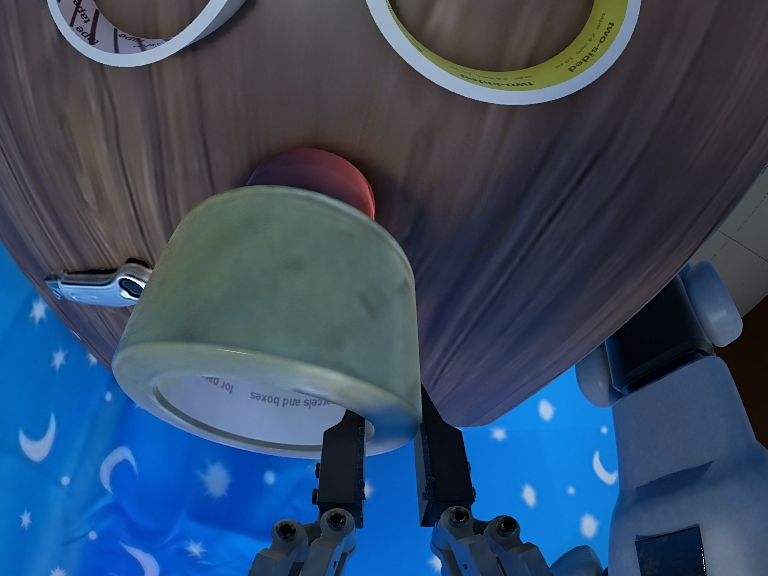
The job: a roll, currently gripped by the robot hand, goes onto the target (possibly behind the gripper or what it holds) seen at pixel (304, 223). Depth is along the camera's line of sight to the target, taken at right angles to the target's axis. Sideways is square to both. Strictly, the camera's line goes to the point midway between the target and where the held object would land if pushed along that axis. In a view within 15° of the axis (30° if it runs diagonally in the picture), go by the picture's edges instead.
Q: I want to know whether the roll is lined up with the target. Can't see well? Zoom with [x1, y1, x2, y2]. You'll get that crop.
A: [60, 70, 530, 540]
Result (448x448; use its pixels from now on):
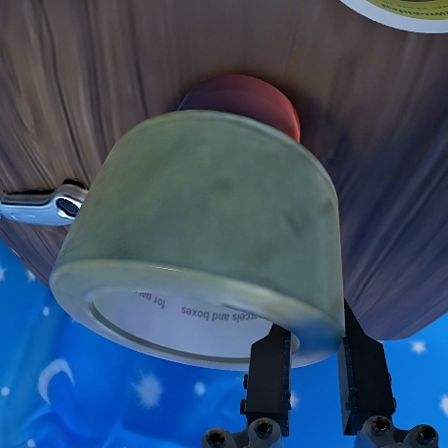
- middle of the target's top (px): (232, 146)
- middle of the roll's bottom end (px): (217, 209)
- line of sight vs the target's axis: 43°
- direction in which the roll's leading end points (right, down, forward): [0.01, -0.77, 0.64]
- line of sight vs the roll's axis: 52°
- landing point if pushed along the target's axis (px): (229, 162)
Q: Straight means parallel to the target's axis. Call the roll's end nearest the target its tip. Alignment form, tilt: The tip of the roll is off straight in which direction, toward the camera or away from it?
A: The tip is off straight by 2° away from the camera.
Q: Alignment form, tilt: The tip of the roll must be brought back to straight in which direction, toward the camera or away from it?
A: The tip must be brought back 2° toward the camera.
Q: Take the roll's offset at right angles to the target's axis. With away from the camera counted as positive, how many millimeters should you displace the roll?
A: -12.4 mm
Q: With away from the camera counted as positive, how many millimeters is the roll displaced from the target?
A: 12.4 mm
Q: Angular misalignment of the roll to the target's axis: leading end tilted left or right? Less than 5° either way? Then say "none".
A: none
